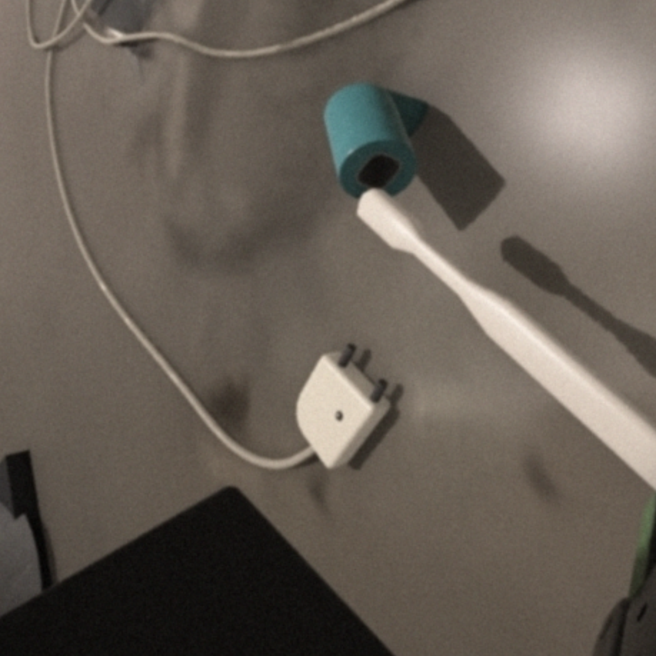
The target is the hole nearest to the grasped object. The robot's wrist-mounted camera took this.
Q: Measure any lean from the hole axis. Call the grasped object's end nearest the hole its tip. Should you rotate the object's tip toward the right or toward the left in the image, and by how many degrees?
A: Toward the right, 24°
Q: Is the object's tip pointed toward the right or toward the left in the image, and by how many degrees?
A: Toward the left, 24°
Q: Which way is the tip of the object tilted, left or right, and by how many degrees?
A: Left, 24 degrees
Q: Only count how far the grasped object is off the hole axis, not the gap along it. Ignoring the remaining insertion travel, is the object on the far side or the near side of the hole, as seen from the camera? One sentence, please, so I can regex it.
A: It is on the near side.
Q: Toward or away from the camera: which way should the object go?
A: Away from the camera
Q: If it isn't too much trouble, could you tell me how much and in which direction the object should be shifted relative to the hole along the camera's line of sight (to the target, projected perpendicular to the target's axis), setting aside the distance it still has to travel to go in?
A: 3 mm away from the camera
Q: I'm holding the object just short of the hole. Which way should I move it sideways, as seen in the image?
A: Right.
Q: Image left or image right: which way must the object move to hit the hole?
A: Image right
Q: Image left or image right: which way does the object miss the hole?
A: Image left
